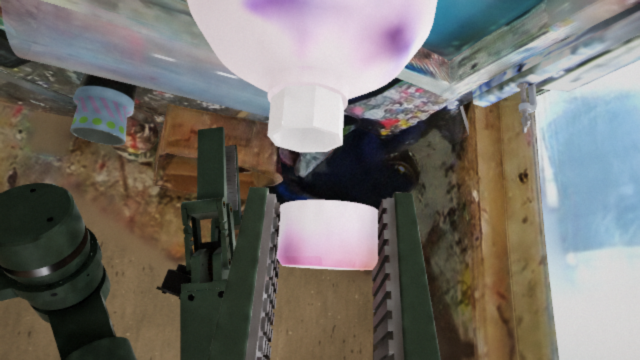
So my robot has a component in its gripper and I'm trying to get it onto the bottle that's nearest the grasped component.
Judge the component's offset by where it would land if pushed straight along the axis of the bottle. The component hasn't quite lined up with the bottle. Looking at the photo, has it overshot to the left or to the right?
It has overshot to the right.
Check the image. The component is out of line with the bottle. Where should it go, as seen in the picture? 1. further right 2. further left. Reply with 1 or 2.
2
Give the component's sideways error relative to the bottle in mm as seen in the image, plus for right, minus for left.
+7.9 mm
